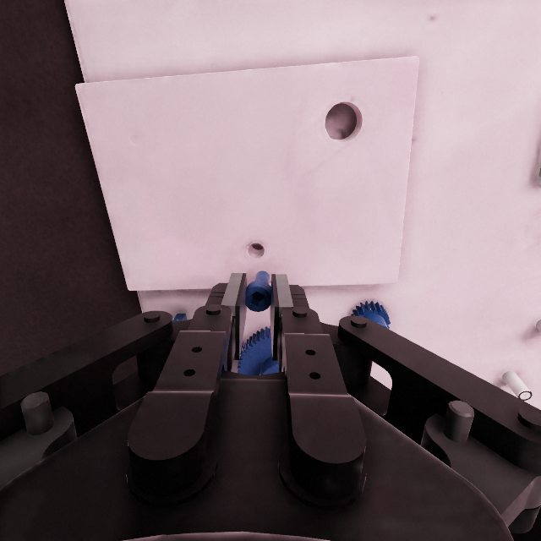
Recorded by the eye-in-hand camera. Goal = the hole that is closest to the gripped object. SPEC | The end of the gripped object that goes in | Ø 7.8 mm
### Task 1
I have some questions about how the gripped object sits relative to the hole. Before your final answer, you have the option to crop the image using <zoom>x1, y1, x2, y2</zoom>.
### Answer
<zoom>200, 220, 300, 320</zoom>
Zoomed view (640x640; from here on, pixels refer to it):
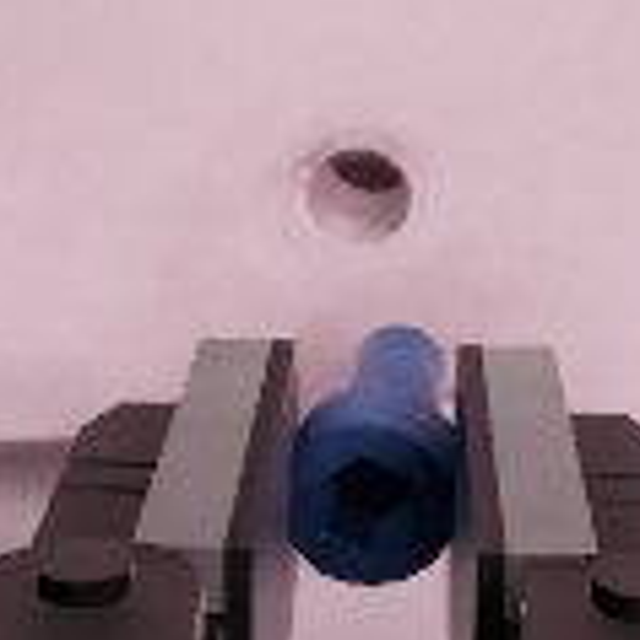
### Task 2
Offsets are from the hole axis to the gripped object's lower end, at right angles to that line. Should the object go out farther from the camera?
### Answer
No
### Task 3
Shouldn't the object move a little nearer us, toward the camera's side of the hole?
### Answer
Yes
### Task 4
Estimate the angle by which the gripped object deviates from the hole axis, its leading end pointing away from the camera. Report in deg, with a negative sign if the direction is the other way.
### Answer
5
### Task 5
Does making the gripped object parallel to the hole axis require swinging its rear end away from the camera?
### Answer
yes
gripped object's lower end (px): (400,368)
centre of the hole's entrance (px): (357,198)
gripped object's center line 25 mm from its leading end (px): (369,497)
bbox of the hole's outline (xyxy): [307, 150, 407, 246]
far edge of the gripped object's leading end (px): (389,412)
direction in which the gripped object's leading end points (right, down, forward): [0.06, -0.33, 0.94]
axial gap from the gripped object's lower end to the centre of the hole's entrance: 10 mm
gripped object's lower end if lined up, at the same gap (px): (343,246)
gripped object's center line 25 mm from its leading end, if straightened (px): (369,523)
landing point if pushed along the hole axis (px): (410,316)
